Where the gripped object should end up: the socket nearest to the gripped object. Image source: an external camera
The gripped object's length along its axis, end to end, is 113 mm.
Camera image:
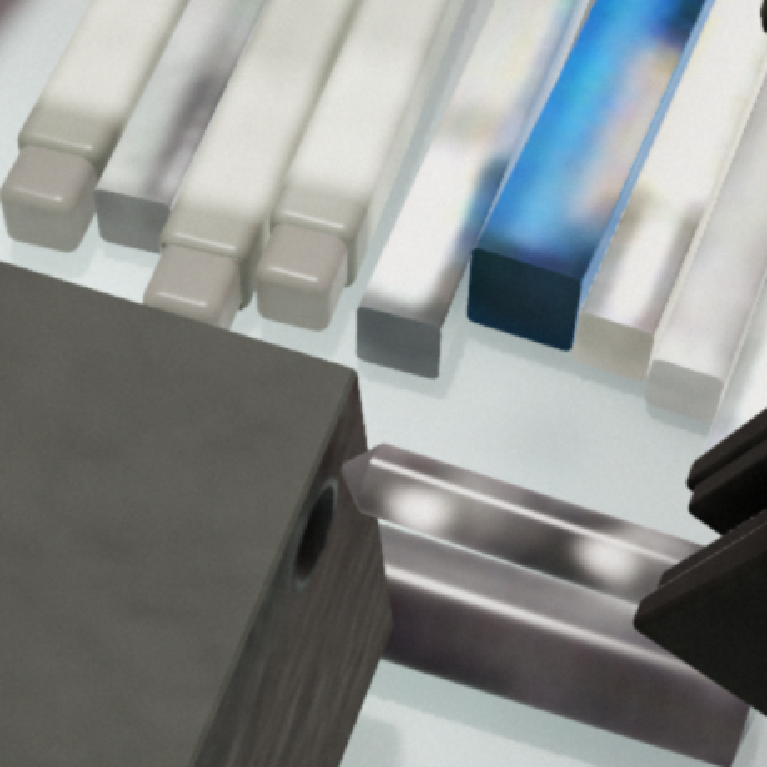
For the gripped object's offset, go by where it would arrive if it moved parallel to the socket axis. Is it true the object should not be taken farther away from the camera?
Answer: No

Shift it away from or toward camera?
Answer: Away
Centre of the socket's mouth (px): [315, 534]
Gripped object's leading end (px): [342, 467]
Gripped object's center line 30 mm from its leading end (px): [607, 554]
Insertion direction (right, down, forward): [-0.96, -0.29, 0.04]
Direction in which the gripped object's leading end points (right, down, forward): [-0.95, -0.31, 0.06]
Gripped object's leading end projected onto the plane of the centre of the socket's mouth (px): [326, 462]
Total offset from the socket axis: 9.7 mm
